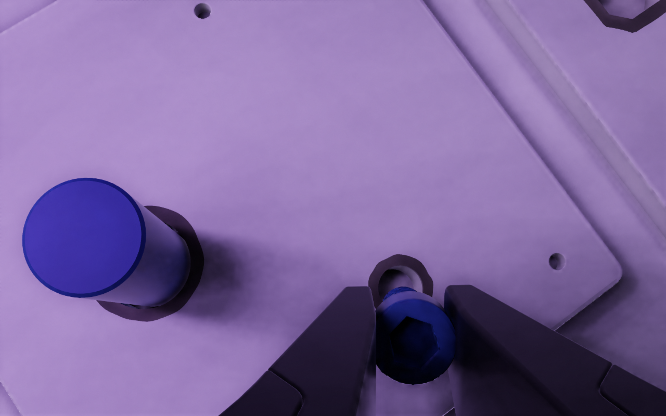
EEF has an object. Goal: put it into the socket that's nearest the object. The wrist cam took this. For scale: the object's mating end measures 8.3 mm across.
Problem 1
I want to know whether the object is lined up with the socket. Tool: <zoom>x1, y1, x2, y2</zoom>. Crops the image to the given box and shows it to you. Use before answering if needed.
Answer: <zoom>320, 200, 480, 360</zoom>
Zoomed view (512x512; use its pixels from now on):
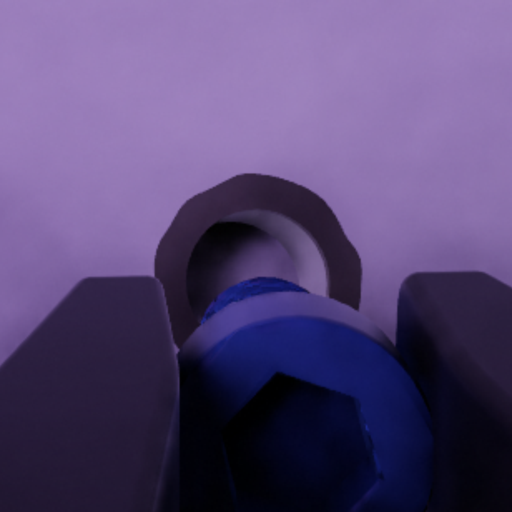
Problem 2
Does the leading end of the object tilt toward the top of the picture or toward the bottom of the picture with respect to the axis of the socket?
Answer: Up
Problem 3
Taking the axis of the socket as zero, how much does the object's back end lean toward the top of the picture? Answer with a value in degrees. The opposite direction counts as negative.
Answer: -10
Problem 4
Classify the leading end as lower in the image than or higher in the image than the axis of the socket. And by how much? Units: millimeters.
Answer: 3.9 mm lower
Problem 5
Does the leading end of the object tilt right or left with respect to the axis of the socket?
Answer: Right
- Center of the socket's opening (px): (258, 281)
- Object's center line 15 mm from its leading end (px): (280, 390)
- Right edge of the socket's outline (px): (330, 282)
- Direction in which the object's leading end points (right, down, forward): [0.05, -0.01, 1.00]
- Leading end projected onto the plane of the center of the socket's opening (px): (252, 346)
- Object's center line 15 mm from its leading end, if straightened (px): (315, 338)
